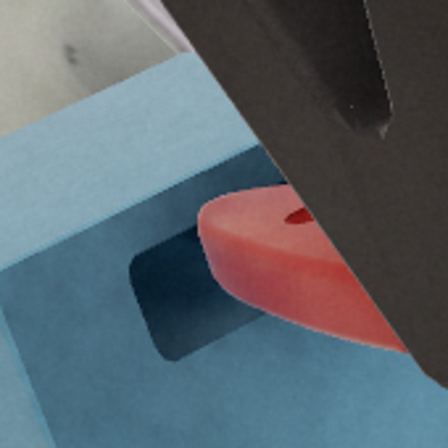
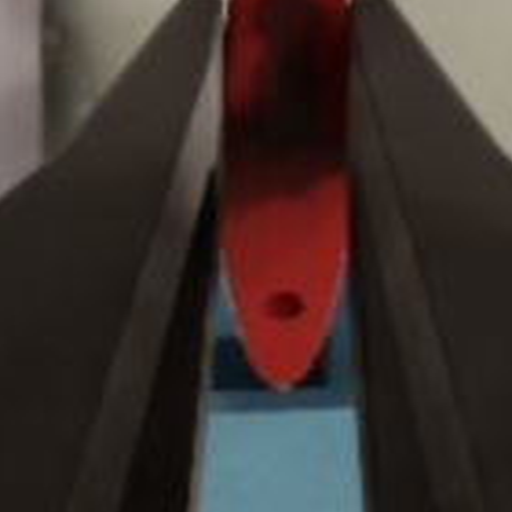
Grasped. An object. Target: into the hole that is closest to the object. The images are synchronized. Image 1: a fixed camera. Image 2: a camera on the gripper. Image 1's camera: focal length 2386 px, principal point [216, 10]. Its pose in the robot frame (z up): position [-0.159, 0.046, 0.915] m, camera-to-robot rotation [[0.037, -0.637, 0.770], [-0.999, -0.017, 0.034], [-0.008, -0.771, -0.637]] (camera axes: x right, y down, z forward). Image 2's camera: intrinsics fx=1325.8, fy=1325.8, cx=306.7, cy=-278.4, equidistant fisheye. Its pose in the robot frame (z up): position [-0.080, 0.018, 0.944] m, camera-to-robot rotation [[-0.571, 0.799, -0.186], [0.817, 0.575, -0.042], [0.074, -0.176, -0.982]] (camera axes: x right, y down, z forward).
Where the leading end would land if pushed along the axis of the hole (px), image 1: [206, 230]
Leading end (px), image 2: [280, 371]
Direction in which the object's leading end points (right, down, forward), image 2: [-0.02, 0.90, 0.43]
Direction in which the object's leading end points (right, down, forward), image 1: [-0.45, 0.02, 0.89]

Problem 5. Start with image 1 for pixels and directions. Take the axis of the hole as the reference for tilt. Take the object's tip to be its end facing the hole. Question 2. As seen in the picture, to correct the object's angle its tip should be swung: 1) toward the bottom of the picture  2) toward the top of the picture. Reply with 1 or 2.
2
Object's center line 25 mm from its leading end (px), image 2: [283, 216]
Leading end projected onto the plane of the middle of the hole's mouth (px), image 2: [280, 384]

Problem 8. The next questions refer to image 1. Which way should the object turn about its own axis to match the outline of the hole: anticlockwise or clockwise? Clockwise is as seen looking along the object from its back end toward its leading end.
Anticlockwise

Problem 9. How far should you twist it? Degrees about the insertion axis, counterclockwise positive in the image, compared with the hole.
+2
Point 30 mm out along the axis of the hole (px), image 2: [273, 170]
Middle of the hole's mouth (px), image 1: [240, 265]

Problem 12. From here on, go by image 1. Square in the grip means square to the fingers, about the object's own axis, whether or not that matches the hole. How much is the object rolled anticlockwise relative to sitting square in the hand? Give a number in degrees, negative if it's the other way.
3
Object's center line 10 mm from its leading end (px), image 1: [295, 243]
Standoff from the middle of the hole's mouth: 2.3 mm
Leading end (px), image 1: [221, 233]
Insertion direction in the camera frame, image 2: [-0.05, 0.91, 0.41]

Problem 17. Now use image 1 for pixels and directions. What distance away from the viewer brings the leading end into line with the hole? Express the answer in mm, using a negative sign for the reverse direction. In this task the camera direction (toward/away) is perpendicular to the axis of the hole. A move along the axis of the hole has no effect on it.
3.0

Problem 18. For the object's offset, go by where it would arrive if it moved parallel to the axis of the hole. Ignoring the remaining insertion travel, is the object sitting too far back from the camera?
No.
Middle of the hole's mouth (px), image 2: [265, 362]

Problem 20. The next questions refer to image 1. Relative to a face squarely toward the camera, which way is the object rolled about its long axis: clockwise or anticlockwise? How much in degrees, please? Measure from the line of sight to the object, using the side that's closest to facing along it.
Anticlockwise, 30°

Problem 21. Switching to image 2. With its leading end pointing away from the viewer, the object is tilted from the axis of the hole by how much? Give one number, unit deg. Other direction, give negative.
1
